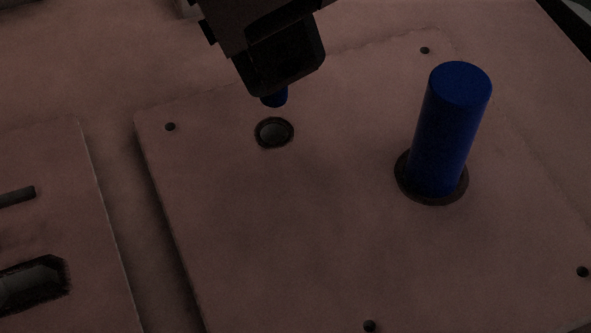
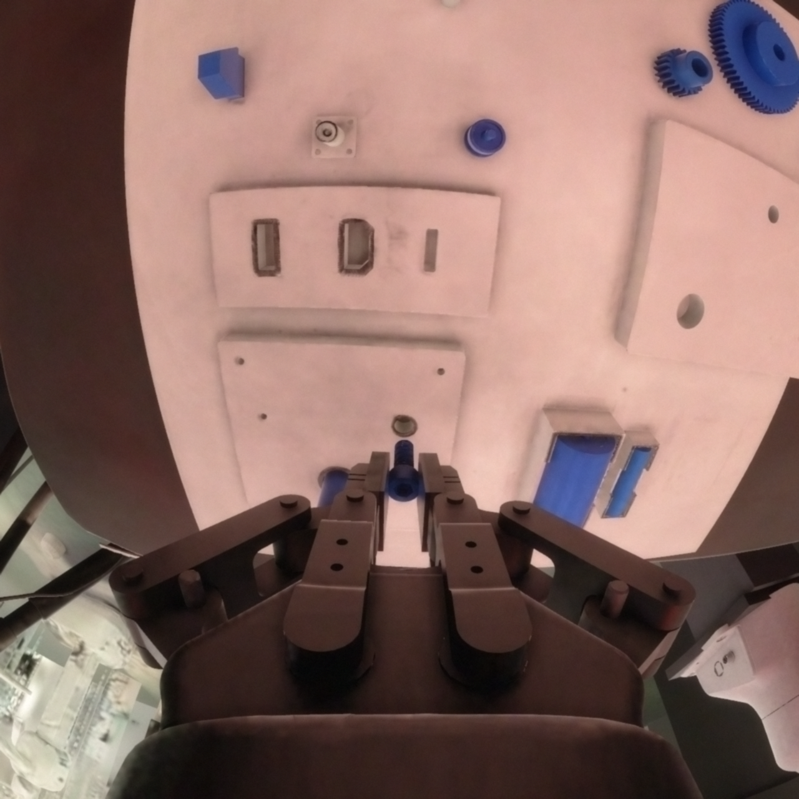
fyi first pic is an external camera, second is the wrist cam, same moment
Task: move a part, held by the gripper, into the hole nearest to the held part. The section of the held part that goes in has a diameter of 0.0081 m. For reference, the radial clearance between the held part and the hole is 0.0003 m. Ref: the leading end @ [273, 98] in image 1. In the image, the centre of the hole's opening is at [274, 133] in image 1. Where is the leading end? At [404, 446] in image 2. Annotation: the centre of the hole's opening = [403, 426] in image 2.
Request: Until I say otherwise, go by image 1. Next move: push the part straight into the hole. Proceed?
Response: Yes. It's lined up and straight, so push it straight in.
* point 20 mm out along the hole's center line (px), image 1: [273, 90]
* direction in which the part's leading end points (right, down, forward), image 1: [-0.02, 0.58, 0.81]
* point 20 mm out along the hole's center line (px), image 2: [403, 452]
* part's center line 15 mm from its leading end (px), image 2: [403, 468]
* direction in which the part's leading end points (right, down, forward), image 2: [0.02, -0.49, 0.87]
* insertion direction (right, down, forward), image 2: [0.03, -0.49, 0.87]
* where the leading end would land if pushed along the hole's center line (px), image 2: [404, 426]
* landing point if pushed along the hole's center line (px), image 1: [273, 132]
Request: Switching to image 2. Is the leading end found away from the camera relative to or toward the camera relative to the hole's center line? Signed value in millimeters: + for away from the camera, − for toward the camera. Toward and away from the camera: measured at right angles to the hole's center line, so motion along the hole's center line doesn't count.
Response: 0.1
